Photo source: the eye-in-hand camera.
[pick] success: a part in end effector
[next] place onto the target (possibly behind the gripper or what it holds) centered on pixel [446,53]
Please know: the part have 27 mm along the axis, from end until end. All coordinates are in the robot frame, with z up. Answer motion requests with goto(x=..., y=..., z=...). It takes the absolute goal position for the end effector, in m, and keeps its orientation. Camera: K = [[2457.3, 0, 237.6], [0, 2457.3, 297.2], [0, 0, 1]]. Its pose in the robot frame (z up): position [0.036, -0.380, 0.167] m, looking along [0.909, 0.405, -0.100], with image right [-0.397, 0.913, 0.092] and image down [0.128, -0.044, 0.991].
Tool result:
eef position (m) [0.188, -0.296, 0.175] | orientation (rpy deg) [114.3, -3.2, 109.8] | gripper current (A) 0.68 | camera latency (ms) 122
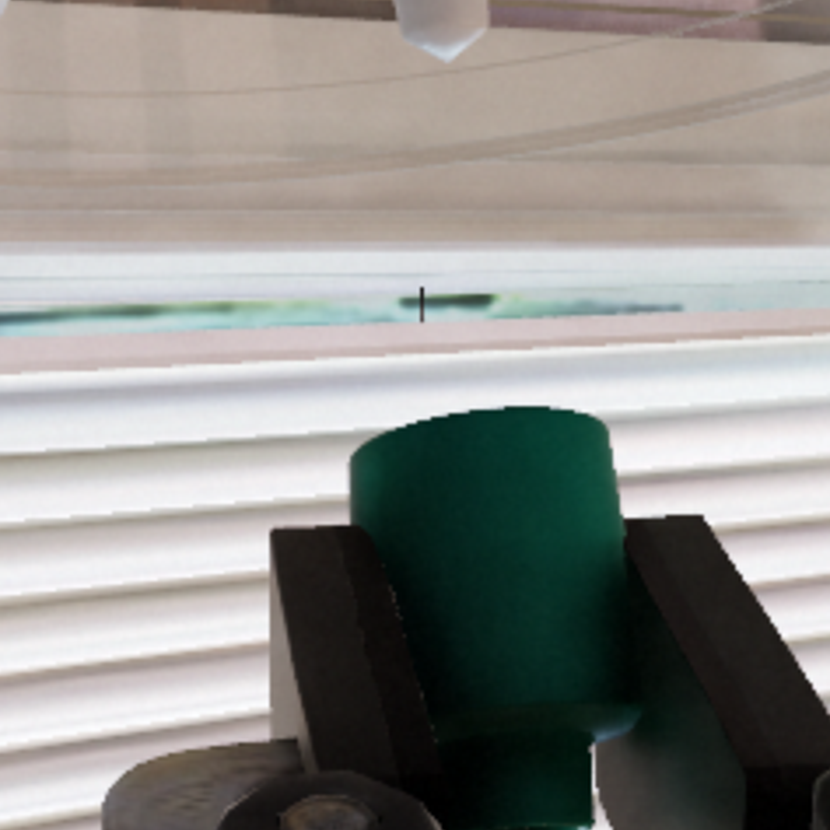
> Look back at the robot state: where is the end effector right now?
[0.188, -0.296, 0.175]
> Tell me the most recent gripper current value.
0.68 A
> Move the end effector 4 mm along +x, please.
goto(x=0.192, y=-0.296, z=0.175)
